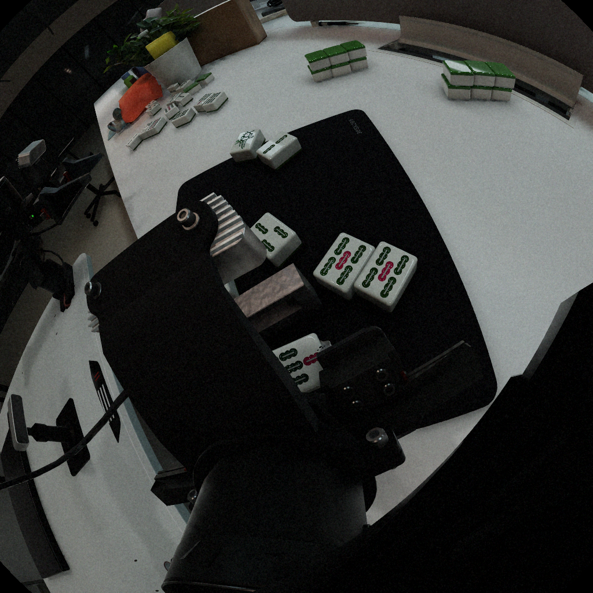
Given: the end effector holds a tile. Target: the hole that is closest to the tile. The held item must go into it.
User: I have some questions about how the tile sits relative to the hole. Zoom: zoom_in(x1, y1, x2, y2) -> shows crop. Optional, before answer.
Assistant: zoom_in(190, 220, 370, 400)
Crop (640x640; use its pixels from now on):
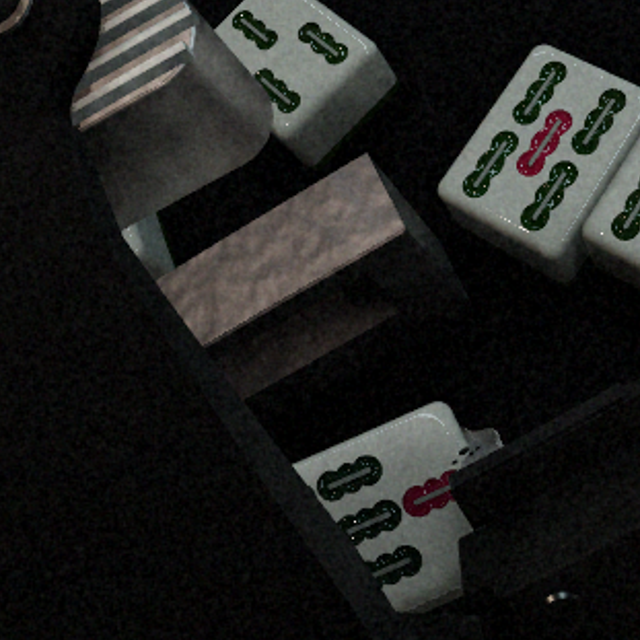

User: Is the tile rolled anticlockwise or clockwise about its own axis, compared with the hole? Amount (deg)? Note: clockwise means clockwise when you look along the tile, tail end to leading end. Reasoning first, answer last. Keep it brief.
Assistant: Across its leading end, its midline runs from x=241, y=500 to x=447, y=410
Matched to the hole, that would run from x=250, y=504 to x=442, y=404
So it's rolled about 13° clockwise
Final answer: Clockwise, 13°

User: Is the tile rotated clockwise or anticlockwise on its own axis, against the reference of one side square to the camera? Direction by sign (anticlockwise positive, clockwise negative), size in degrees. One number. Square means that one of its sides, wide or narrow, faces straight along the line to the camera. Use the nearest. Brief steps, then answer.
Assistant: Across its leading end, its midline runs from x=241, y=500 to x=447, y=410
Square to the camera, that would run from x=239, y=499 to x=447, y=412
So it's rolled about 4° anticlockwise
Final answer: 4

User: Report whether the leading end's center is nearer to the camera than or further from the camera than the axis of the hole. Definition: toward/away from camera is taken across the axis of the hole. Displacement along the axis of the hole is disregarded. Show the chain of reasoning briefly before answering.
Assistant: Leading end at x=343, y=456, hole at x=293, y=345
Gap along the axis ≈ 28.5 mm
Pushed straight in, it lands at x=292, y=333
Its miss has a component of 11.2 px nearer to the camera
Scale that way ≈ 2.05 px/mm
Offset = 11.2 / 2.05 = 5.5 mm
Final answer: Nearer

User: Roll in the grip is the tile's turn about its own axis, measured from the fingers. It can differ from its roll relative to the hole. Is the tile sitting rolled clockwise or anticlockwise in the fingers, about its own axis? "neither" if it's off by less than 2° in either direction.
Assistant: Clockwise

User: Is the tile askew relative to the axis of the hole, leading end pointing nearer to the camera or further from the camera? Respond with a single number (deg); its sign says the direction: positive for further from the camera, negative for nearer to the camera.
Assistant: -1

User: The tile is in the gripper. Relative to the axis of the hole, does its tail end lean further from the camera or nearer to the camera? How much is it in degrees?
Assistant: Further, 1°

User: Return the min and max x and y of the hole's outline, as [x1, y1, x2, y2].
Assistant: [177, 273, 405, 406]

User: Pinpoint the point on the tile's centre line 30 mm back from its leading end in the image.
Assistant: x=404, y=598

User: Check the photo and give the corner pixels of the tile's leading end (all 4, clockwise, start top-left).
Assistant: x=225, y=489, x=442, y=394, x=450, y=425, x=255, y=511

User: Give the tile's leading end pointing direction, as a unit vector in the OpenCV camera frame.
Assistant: [-0.38, -0.81, 0.44]

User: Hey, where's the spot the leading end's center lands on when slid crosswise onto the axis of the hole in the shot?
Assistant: x=344, y=465
